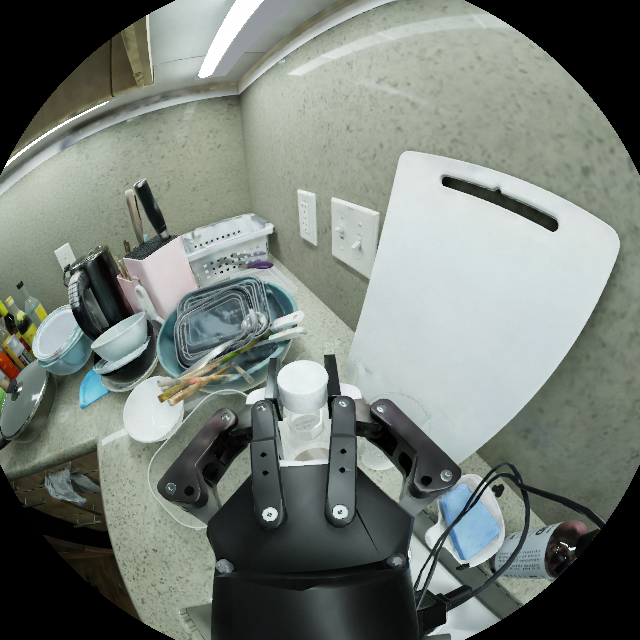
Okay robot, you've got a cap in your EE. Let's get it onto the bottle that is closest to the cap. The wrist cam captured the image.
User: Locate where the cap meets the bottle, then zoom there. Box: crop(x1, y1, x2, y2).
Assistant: crop(250, 350, 360, 460)
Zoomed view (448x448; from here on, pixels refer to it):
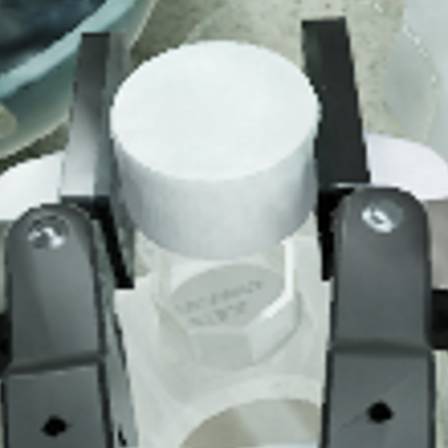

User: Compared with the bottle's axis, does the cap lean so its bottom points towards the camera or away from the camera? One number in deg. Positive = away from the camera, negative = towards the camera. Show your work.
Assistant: If it were straight, the cap would be seen about 31° from end-on
It's seen about 43° from end-on
Its top leans 43 - 31 = 12° away from the camera, so its bottom points towards the camera
Answer: -12

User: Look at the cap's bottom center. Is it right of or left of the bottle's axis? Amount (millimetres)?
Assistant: right, 2.1 mm

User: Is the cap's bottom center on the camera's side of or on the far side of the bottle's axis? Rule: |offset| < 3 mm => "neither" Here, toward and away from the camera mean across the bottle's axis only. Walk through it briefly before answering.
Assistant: Bottom at (221, 184), bottle at (222, 269)
Gap along the axis ≈ 17.2 mm
Pushed straight on, it lands at (229, 235)
Its miss has a component of 32.4 px away from the camera
Scale that way ≈ 5.27 px/mm
Offset = 32.4 / 5.27 = 6.1 mm
Answer: far side
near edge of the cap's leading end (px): (236, 260)
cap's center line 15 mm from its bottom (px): (214, 114)
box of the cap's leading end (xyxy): [123, 117, 320, 261]
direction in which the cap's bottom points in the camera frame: [0.03, 0.87, 0.50]
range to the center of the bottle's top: 16.6 cm
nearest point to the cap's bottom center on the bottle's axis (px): (213, 220)
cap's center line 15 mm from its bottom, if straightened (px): (212, 131)
